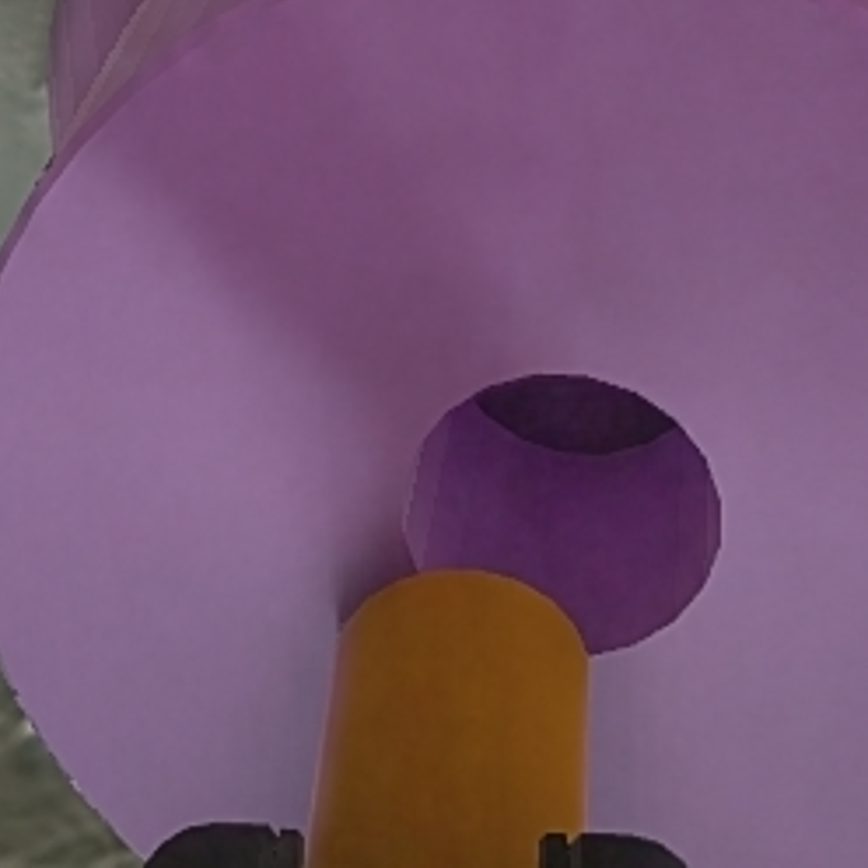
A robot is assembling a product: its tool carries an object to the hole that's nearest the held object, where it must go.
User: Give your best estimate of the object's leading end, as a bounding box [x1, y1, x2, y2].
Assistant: [335, 551, 589, 754]
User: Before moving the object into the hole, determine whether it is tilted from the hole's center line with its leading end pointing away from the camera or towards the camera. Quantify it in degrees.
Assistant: 5° towards
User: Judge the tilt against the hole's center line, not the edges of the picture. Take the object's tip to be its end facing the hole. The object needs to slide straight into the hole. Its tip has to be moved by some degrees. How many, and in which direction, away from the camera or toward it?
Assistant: 5 degrees, away from the camera.
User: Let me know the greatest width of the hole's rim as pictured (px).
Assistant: 320
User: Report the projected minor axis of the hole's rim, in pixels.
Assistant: 280
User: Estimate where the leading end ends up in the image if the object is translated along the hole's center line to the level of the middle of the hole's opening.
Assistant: (464, 644)
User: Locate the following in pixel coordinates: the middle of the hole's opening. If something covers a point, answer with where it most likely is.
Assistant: (561, 517)
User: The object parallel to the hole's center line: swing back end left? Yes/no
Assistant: Yes
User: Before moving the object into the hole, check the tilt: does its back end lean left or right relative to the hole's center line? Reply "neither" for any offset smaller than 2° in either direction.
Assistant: Right
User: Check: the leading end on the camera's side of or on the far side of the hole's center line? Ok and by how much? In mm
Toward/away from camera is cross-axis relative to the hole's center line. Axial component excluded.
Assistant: 7.5 mm to the far side
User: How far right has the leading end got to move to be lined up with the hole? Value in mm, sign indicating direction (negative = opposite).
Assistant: 3.6
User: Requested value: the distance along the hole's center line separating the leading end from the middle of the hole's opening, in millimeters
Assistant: 0.7
